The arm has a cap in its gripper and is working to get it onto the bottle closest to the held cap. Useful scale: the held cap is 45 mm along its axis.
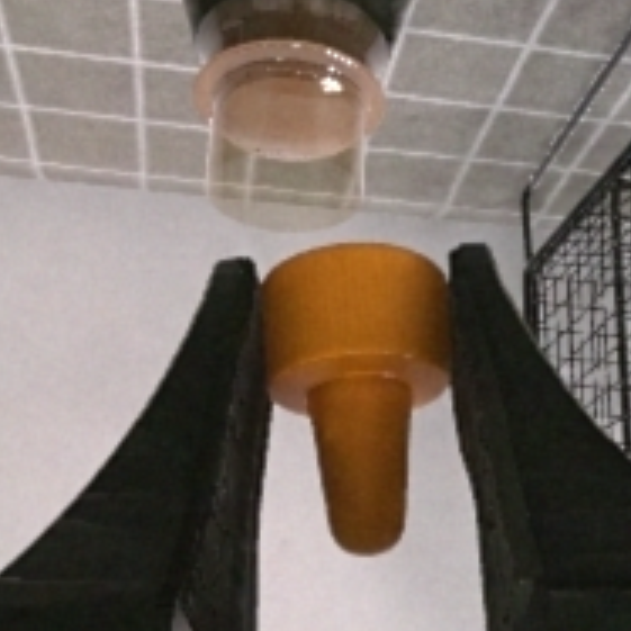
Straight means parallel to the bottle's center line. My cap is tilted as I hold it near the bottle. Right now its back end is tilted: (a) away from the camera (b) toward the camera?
b
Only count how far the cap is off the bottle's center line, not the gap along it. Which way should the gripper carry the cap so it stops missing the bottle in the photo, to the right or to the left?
It should carry it to the left.
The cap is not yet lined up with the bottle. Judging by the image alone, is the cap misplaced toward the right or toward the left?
Toward the right
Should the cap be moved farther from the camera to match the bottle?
No
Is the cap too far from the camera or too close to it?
Too far from the camera, by 11.5 mm.
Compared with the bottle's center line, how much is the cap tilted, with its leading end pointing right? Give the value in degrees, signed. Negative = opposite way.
-4
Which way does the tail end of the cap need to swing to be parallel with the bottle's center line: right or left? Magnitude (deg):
left, 4°
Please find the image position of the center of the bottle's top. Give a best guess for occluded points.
(288, 119)
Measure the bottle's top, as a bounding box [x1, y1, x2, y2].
[208, 70, 367, 161]
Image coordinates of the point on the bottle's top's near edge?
(287, 69)
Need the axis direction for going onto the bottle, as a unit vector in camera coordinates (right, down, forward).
[0.02, -0.94, 0.35]
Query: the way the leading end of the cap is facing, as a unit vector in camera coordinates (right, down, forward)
[-0.06, -0.91, 0.41]
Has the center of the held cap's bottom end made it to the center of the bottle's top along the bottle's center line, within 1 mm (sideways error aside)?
no
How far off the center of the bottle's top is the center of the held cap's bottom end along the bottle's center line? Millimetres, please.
24.9 mm
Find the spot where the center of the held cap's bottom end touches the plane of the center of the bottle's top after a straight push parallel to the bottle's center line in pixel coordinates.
(356, 159)
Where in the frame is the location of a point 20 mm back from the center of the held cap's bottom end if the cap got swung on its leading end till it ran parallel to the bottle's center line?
(350, 403)
